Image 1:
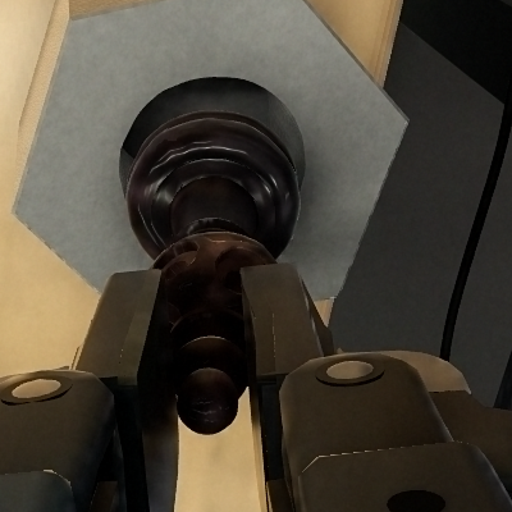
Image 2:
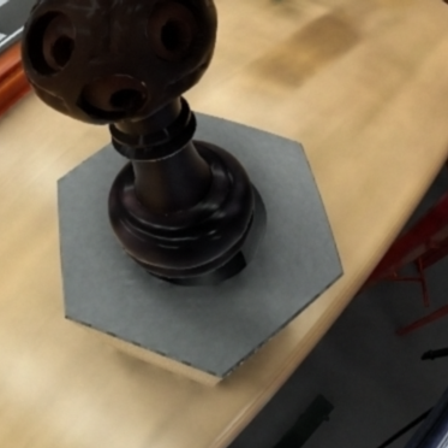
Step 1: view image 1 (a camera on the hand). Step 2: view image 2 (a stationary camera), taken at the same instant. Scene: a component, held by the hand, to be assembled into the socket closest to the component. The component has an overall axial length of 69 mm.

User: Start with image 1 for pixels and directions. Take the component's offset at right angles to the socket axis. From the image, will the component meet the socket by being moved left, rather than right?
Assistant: No

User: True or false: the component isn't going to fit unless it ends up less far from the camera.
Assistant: True

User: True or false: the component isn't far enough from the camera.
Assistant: False

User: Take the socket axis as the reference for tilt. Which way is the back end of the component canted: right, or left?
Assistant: It's canted left.

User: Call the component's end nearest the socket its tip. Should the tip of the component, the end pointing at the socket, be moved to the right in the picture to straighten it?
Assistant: No

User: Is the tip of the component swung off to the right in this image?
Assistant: Yes.
